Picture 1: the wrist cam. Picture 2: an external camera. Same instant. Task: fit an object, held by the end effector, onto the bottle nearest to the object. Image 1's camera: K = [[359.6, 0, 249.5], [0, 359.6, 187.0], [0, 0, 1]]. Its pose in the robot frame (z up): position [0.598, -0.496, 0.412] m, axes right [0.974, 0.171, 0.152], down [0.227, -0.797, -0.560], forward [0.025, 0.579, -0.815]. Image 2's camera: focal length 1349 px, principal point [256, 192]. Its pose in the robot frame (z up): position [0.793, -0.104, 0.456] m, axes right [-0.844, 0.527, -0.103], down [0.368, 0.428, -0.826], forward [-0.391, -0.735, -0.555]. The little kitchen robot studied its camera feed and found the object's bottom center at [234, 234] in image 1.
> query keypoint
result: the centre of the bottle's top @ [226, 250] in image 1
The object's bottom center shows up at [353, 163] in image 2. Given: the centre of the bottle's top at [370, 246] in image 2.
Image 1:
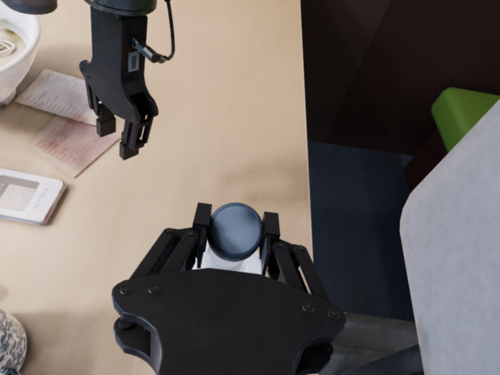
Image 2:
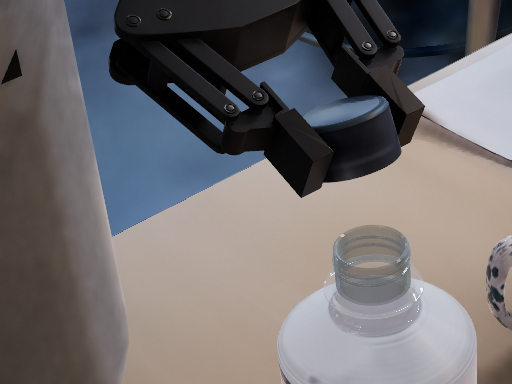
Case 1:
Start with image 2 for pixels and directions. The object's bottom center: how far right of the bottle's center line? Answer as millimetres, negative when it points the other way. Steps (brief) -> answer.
Bottom at [353, 163], bottle at [370, 246]
Gap along the axis ≈ 30.7 mm
Pushed straight on, it lands at [359, 243]
Its miss has a component of 10.8 px left
Scale that way ≈ 3.11 px/mm
Offset = 10.8 / 3.11 = 3.5 mm
Answer: -3.5
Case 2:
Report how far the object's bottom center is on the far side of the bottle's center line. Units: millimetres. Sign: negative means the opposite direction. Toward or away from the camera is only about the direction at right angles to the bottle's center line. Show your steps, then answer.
Image 2: bottom at [353, 163], bottle at [370, 246]
Image 1: bottom at [234, 234], bottle at [226, 250]
Let g be the gap along the axis, d the offset away from image 2's camera, and s the offset to the right in image 2
s ≈ -3.5 mm
In image 2 it looks 25.7 mm out along the axis: 0.8 g + 0.59 d = 25.7
In image 1 it looks 9.9 mm out along the axis: 0.42 g - 0.76 d + 0.5 s = 9.9
Solving: g = 30.9 mm, d = 1.7 mm
Answer: 1.7
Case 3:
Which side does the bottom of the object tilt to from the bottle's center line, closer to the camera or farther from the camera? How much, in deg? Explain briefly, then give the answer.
If it were straight, the object would be seen about 57° from end-on
It's seen about 73° from end-on
Its back end leans 73 - 57 = 16° farther from the camera, so its bottom points closer to the camera
Answer: closer, 16 deg
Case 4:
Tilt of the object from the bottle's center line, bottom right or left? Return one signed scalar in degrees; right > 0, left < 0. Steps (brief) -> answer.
Bottom at [353, 163]
10 mm back along its center line: [345, 134]
If it were straight, that would be at [351, 136]
The difference has a component of 5.8 px left
At about 3.26 px/mm, that's 5.8 / 3.26 = 1.8 mm
Its back end leans asin(1.8 / 10) = 10° that way, so its bottom points right
Answer: 10
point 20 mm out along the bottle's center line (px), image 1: [229, 237]
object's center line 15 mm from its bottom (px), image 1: [235, 230]
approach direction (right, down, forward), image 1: [-0.15, 0.56, 0.81]
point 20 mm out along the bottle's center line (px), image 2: [367, 194]
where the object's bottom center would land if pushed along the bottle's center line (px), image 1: [228, 256]
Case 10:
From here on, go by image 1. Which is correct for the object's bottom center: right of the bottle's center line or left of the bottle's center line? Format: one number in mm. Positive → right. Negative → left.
2.0
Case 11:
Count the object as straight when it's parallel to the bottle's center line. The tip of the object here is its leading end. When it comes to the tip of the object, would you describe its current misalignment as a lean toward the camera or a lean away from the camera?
Away
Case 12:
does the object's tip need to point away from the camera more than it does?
no
